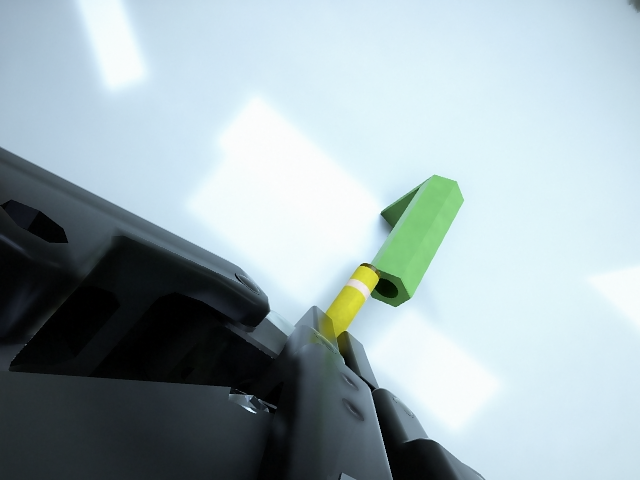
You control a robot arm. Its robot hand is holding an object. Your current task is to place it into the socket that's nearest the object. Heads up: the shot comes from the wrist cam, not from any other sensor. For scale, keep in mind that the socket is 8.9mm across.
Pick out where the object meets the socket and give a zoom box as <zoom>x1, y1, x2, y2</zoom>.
<zoom>290, 200, 430, 340</zoom>
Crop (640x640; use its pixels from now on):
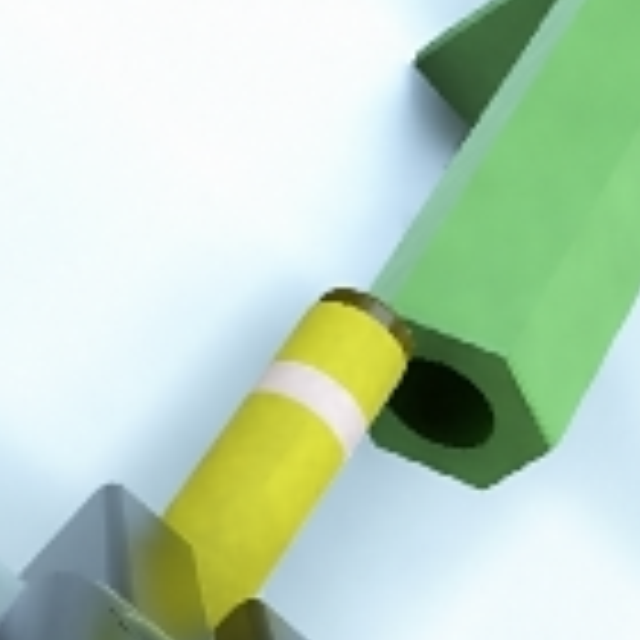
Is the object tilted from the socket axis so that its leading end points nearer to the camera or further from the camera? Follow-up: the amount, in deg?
Nearer, 5°
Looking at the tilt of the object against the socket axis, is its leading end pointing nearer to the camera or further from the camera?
Nearer
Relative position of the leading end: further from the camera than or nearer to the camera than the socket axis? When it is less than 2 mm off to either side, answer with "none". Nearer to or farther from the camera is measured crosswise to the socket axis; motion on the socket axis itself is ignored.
Nearer
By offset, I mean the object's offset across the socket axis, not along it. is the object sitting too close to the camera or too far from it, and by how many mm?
too close to the camera, 7 mm
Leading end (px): (368, 323)
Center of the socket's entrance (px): (437, 403)
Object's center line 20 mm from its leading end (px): (220, 539)
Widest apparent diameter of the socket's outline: 126 px
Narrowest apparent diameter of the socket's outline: 74 px
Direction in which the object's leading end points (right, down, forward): [0.53, -0.66, 0.53]
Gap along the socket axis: 2 mm
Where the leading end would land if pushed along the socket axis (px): (382, 300)
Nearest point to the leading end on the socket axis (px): (423, 426)
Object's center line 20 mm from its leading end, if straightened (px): (233, 532)
